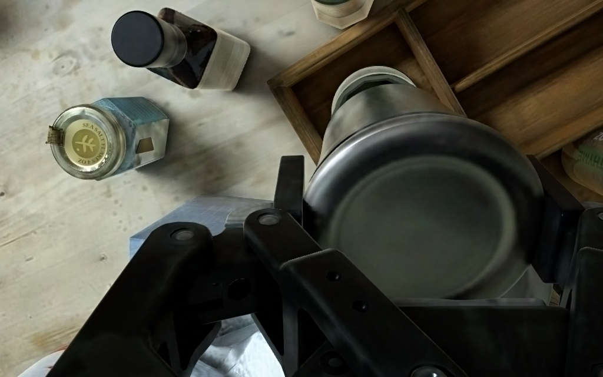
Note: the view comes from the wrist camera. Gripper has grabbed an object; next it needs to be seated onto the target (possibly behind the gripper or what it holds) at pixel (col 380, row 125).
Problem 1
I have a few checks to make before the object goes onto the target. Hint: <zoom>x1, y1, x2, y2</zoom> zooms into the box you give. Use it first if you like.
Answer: <zoom>290, 0, 530, 240</zoom>
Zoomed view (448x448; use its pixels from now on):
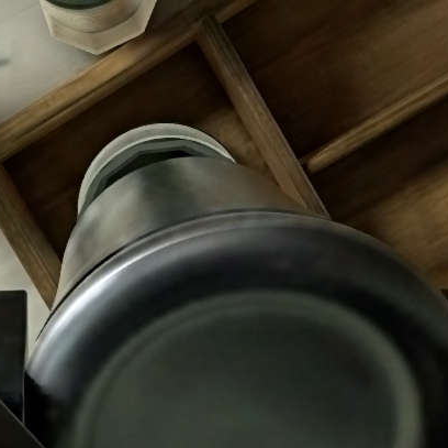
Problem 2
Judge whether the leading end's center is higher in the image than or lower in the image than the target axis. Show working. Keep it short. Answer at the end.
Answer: Leading end at [185, 277], target at [169, 234]
Gap along the axis ≈ 36.1 mm
Pushed straight on, it lands at [180, 261]
Its miss has a component of 27.0 px down in the image
Scale that way ≈ 4.37 px/mm
Offset = 27.0 / 4.37 = 6.2 mm
Answer: Lower
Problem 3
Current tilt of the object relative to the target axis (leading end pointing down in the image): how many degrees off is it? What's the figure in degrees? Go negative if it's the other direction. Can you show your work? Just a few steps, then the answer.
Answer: Leading end at [185, 277]
50 mm back along its center line: [232, 404]
If it were straight, that would be at [196, 311]
The difference has a component of 94.8 px down in the image
At about 6.7 px/mm, that's 94.8 / 6.7 = 14.1 mm
Its tail end leans asin(14.1 / 50) = 16° that way, so its leading end points up in the image
Answer: -16
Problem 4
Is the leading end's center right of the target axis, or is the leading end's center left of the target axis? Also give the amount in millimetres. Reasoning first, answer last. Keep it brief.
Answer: Leading end at [185, 277], target at [169, 234]
Gap along the axis ≈ 36.1 mm
Pushed straight on, it lands at [180, 261]
Its miss has a component of 12.0 px right
Scale that way ≈ 4.4 px/mm
Offset = 12.0 / 4.4 = 2.7 mm
Answer: Right, 2.7 mm
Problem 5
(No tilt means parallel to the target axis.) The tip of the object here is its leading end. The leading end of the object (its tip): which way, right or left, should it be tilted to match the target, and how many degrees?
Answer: Right, 7°
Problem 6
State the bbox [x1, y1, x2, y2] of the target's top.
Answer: [77, 139, 263, 325]
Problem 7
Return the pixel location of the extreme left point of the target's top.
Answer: [76, 234]
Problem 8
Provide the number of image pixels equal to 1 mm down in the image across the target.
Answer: 4.4
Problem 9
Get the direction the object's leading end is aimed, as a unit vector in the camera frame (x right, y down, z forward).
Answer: [0.01, -0.45, 0.90]
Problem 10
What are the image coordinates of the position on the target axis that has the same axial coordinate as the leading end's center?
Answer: [172, 245]
